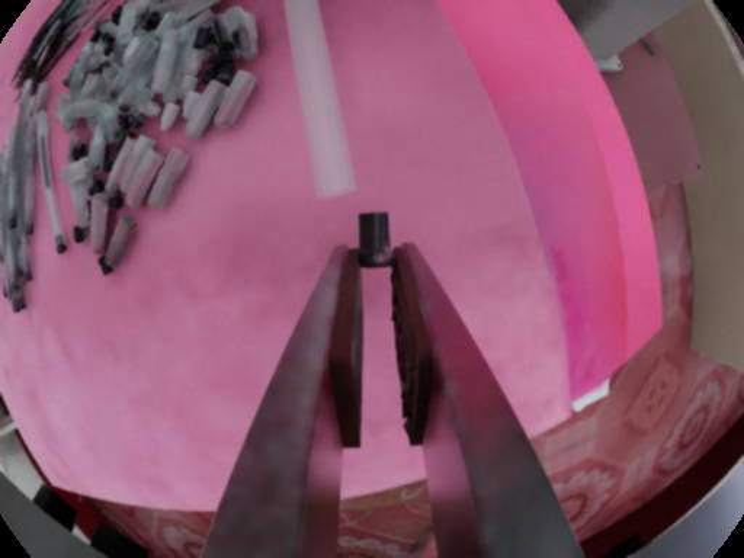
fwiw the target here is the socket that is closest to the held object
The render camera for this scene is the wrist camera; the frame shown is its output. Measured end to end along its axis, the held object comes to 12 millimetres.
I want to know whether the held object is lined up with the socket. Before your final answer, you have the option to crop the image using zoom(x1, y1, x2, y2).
zoom(310, 130, 490, 310)
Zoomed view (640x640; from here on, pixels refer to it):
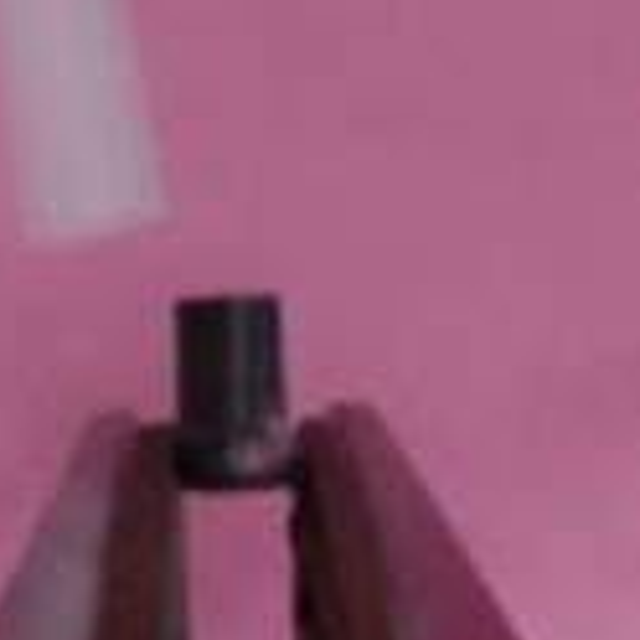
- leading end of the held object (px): (226, 299)
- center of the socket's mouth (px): (98, 226)
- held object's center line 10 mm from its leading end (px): (234, 455)
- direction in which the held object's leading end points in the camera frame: [-0.05, -0.99, -0.15]
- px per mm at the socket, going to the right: 14.9
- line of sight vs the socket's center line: 82°
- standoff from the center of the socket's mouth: 6.8 mm
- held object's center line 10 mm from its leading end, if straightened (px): (257, 452)
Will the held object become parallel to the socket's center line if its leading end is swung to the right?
no
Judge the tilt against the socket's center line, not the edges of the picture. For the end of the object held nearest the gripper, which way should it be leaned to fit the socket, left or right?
right
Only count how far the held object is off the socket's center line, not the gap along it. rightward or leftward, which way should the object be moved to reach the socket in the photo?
leftward
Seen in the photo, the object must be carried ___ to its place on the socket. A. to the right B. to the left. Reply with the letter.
B
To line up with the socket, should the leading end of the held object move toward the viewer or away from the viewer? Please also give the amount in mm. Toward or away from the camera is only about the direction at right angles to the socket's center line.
Unclear from this view: somewhere between 4.0 mm toward and 6.0 mm away. I'd look again from closer, or from another side.
